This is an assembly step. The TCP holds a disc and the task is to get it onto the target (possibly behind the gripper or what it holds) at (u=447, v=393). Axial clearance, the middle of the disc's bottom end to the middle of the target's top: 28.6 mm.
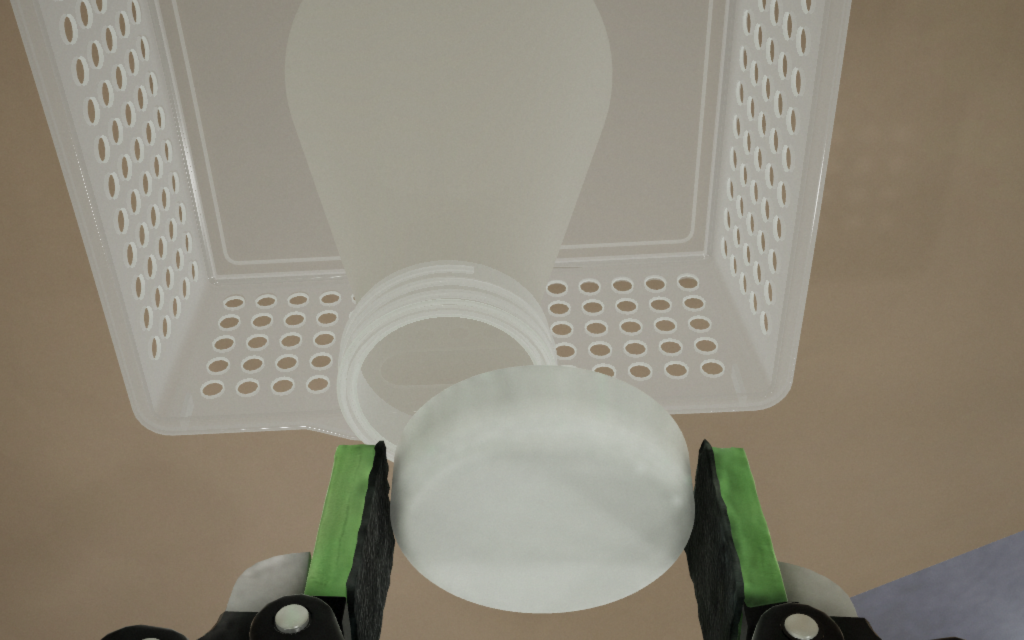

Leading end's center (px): x=541, y=467
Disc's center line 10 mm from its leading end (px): x=541, y=511
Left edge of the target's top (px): x=334, y=398
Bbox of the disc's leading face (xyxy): [394, 362, 688, 555]
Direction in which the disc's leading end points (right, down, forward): [0.01, -0.66, 0.75]
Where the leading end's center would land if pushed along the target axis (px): x=531, y=369
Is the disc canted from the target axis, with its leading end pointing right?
Yes
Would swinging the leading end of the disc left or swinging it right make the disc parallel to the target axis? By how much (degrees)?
3 degrees left
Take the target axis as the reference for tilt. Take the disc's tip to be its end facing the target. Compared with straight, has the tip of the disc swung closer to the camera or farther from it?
closer
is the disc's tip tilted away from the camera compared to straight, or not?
no
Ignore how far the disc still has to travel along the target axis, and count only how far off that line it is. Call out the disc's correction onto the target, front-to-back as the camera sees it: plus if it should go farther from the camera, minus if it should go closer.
+5.2 mm
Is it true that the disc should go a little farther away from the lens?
Yes
